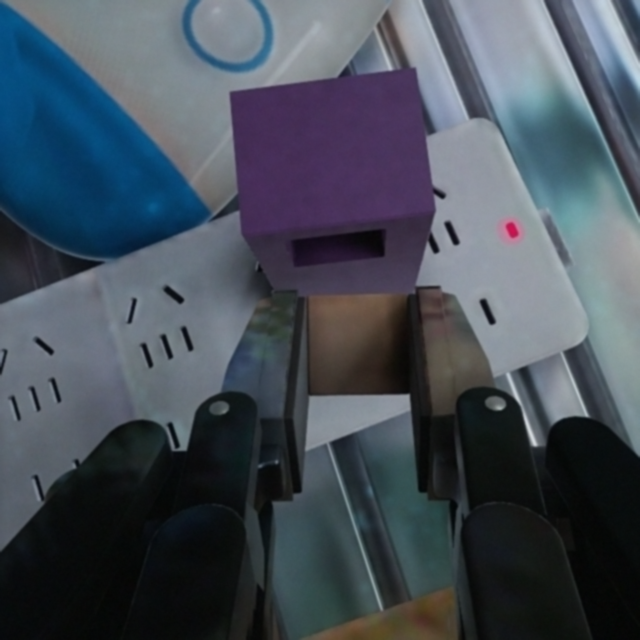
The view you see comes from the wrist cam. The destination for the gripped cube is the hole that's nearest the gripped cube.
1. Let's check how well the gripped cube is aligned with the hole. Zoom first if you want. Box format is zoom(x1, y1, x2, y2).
zoom(220, 150, 490, 420)
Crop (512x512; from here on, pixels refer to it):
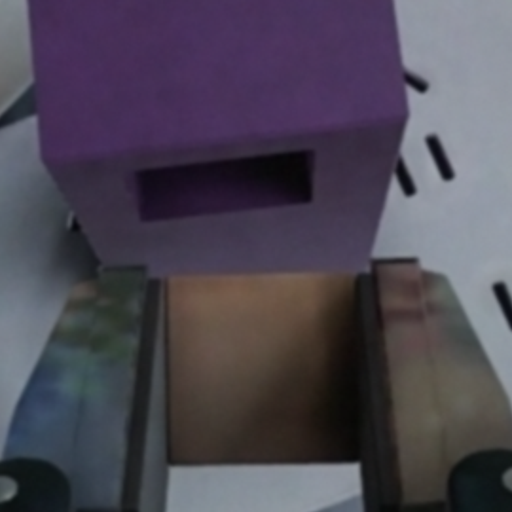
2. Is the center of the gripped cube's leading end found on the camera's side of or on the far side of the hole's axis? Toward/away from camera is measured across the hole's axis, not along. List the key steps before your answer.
Leading end at (260, 284), hole at (221, 188)
Gap along the axis ≈ 12.4 mm
Pushed straight in, it lands at (247, 175)
Its miss has a component of 9.8 px towards the camera
Scale that way ≈ 2.57 px/mm
Offset = 9.8 / 2.57 = 3.8 mm
Final answer: Camera's side
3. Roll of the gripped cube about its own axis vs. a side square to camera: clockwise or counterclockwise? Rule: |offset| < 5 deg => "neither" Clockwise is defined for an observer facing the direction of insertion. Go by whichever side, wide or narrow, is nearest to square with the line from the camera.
neither
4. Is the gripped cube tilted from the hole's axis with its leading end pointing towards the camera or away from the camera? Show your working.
If it were straight, the gripped cube would be seen about 78° from end-on
It's seen about 83° from end-on
Its rear end leans 83 - 78 = 5° away from the camera, so its leading end points towards the camera
Final answer: Towards
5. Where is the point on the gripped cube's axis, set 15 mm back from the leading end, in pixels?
(263, 421)
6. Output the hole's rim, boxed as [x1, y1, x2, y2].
[119, 149, 315, 222]
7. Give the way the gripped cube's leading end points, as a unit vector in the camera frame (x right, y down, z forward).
[-0.01, -1.00, 0.09]
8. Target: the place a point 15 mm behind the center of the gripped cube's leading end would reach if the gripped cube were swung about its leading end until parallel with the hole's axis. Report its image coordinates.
(276, 420)
